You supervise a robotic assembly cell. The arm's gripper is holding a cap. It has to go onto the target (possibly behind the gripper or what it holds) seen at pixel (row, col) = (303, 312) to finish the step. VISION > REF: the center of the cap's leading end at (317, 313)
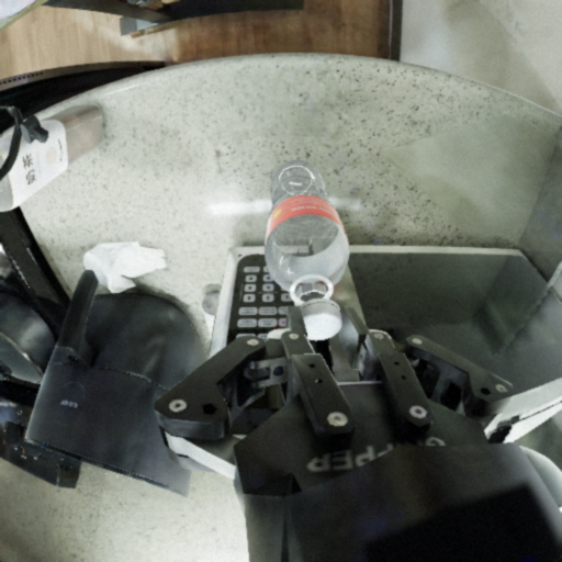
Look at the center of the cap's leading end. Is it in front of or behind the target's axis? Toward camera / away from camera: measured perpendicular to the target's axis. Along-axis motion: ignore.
behind

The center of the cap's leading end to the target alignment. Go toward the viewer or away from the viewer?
toward

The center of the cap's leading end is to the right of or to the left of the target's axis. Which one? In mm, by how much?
2 mm right

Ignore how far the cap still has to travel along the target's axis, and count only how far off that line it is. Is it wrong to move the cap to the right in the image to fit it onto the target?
Yes

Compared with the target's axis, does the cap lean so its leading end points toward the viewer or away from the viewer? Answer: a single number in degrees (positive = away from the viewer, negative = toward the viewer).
-1

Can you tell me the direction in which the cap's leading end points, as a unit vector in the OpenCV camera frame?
[-0.02, -0.68, 0.73]

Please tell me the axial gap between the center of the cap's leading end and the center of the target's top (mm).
7

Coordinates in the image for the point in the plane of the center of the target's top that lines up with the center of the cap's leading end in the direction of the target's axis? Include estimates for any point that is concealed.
(316, 305)
